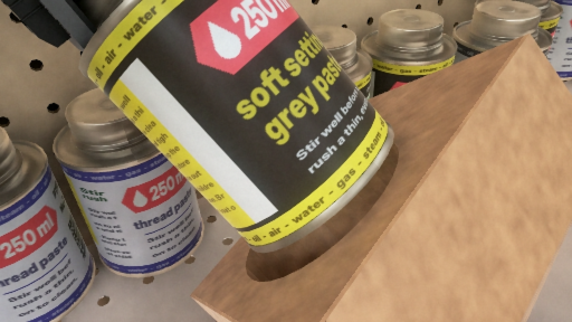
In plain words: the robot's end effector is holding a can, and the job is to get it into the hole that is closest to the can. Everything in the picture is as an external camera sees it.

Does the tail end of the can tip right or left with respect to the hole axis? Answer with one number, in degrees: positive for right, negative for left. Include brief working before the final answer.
Leading end at [318, 184]
50 mm back along its center line: [223, 77]
If it were straight, that would be at [222, 78]
The difference has a component of 1.5 px right
At about 2.98 px/mm, that's 1.5 / 2.98 = 0.5 mm
Its tail end leans asin(0.5 / 50) = 1° that way, so its leading end points left
=> 1
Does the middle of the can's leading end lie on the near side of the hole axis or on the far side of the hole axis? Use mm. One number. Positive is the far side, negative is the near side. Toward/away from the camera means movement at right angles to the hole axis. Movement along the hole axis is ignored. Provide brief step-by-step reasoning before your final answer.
Leading end at [318, 184], hole at [317, 204]
Gap along the axis ≈ 5.3 mm
Pushed straight in, it lands at [327, 194]
Its miss has a component of 0.8 px to the far side
Scale that way ≈ 0.93 px/mm
Offset = 0.8 / 0.93 = 0.9 mm
=> 0.9
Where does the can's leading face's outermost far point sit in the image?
[302, 168]
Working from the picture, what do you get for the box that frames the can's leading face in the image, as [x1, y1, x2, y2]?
[249, 123, 394, 252]
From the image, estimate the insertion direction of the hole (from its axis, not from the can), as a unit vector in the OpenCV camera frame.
[0.65, 0.72, 0.22]
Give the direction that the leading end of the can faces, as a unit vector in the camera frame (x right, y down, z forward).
[0.65, 0.73, 0.21]
